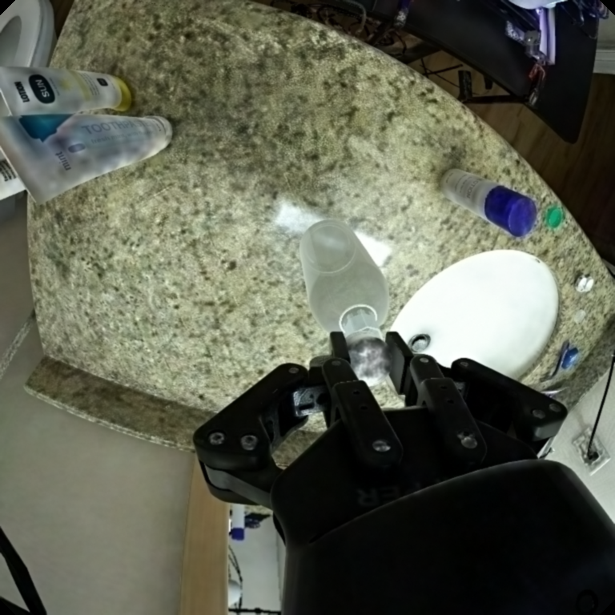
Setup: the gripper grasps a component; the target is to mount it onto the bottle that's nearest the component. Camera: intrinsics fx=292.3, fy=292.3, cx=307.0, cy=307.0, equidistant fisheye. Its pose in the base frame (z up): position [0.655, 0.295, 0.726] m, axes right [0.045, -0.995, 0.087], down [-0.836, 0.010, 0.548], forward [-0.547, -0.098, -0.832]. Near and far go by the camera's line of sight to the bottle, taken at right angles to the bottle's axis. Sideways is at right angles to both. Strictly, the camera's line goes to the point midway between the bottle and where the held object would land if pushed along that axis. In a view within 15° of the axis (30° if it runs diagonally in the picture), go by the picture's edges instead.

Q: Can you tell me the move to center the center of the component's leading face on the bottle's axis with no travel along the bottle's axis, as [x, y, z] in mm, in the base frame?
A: [0.8, -5.4, 0.0]
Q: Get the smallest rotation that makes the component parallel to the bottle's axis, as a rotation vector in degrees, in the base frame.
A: [6, -29, 0]
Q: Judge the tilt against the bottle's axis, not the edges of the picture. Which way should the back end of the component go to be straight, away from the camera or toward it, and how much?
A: Away from the camera, 29 degrees.
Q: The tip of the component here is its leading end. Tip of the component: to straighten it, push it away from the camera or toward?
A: Toward
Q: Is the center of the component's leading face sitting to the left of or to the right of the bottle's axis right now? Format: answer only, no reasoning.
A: left
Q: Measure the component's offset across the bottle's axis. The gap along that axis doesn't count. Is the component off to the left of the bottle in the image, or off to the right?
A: It's off to the left.
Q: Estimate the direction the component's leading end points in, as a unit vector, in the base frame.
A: [-0.48, -0.11, -0.87]
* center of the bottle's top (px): (365, 340)
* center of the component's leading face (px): (361, 353)
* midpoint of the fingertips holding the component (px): (363, 345)
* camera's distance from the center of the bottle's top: 18.9 cm
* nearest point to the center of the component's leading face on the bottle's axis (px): (370, 352)
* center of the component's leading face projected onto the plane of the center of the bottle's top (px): (357, 341)
